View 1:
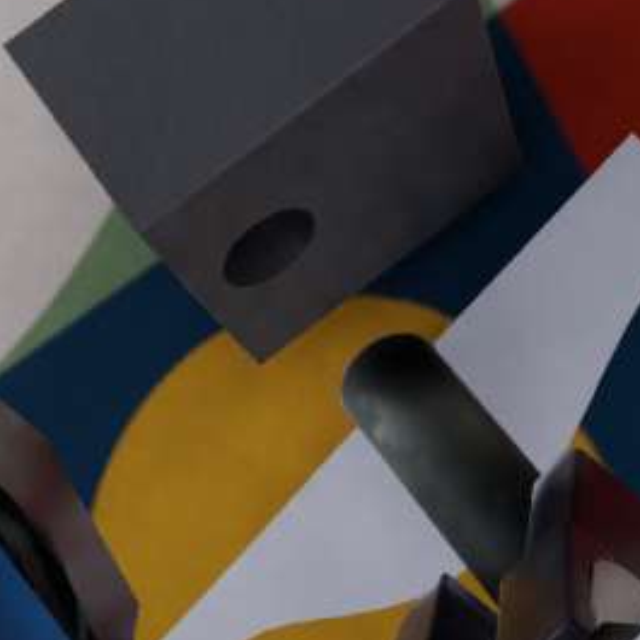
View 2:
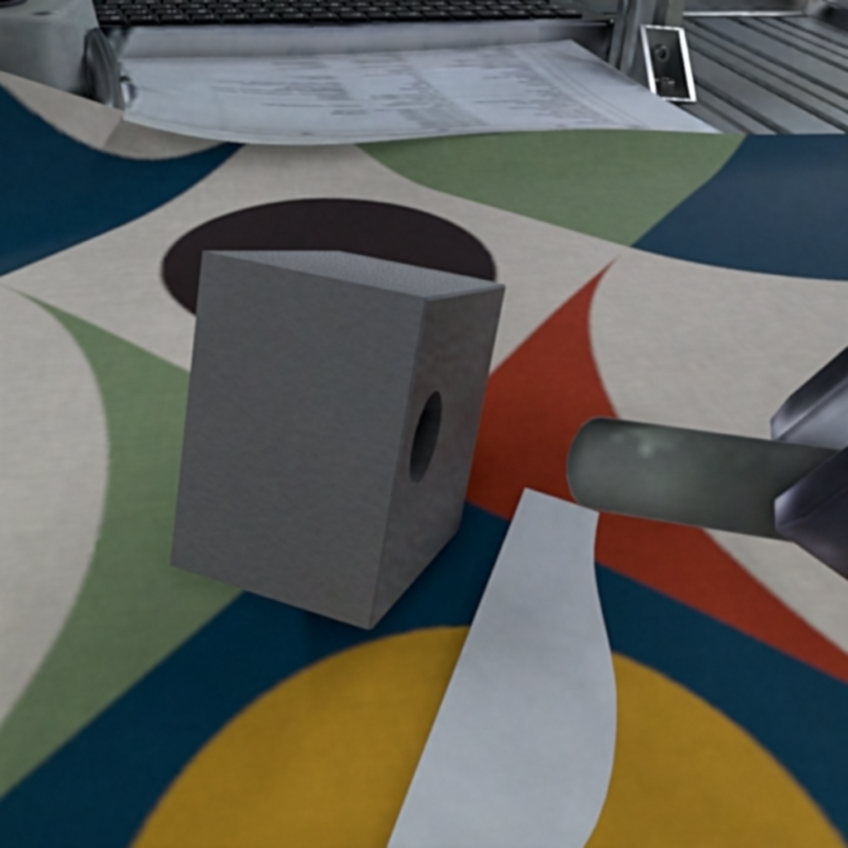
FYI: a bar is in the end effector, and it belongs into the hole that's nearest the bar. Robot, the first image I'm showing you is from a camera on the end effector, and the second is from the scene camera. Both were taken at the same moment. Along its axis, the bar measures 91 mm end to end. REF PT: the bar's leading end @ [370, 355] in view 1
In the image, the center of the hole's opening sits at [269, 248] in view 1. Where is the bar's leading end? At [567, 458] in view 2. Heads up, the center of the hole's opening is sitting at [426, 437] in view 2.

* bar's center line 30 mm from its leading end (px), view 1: [496, 511]
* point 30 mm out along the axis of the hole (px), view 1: [381, 394]
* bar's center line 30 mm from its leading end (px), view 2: [751, 486]
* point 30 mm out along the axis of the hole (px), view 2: [592, 479]
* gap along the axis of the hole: 24.9 mm
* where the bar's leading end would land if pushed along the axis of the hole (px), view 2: [431, 425]
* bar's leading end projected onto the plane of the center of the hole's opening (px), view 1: [276, 235]

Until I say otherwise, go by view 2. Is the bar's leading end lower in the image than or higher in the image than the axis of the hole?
higher

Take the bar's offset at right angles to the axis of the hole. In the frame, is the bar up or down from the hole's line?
It's up from the line in the frame.

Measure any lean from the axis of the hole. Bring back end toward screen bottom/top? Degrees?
Toward screen bottom, 5°

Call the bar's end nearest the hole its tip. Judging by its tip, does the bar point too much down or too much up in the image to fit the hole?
down

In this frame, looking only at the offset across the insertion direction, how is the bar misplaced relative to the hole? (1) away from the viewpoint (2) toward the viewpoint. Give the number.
1

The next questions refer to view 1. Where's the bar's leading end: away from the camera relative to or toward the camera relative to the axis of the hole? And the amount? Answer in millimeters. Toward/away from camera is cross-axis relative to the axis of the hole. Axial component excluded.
toward, 1.9 mm

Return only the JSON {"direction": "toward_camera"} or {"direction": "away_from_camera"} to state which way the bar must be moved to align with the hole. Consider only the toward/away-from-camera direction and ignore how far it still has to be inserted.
{"direction": "away_from_camera"}
